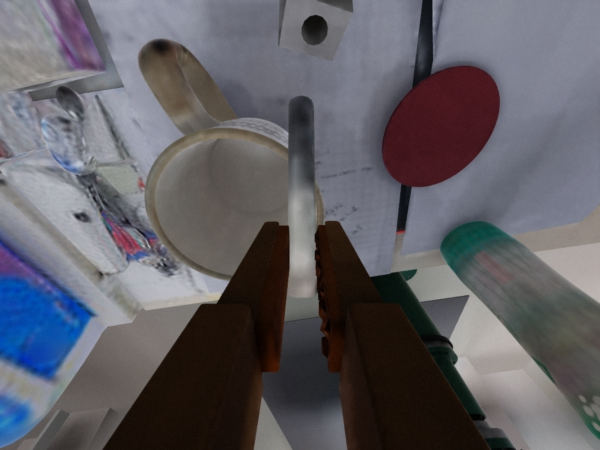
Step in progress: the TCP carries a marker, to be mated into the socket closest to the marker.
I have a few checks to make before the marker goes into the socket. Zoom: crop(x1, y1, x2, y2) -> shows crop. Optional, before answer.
crop(210, 0, 430, 220)
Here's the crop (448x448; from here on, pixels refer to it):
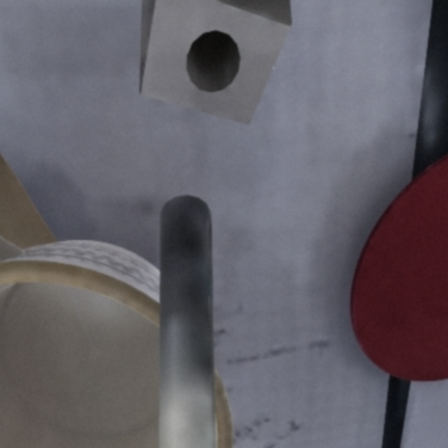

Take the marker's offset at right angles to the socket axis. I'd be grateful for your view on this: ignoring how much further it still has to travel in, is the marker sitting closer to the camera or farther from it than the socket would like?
farther

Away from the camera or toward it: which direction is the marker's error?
Away from the camera.

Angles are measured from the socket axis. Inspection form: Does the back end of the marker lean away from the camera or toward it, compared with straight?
The back end leans 4° away from the camera.

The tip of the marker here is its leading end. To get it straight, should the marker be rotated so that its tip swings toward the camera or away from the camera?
Away from the camera

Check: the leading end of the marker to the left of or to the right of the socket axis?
left

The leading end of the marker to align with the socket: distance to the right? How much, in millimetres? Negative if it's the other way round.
5.3

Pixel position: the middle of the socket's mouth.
[213, 63]

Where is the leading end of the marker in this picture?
[185, 212]

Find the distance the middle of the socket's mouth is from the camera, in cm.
10.7 cm

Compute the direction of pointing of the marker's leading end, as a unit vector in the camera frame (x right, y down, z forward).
[0.00, -0.99, 0.16]

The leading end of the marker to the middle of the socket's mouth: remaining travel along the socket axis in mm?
30.0 mm

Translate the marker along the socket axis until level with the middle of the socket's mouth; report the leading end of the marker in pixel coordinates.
[184, 80]

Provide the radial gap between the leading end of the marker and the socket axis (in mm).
5.9
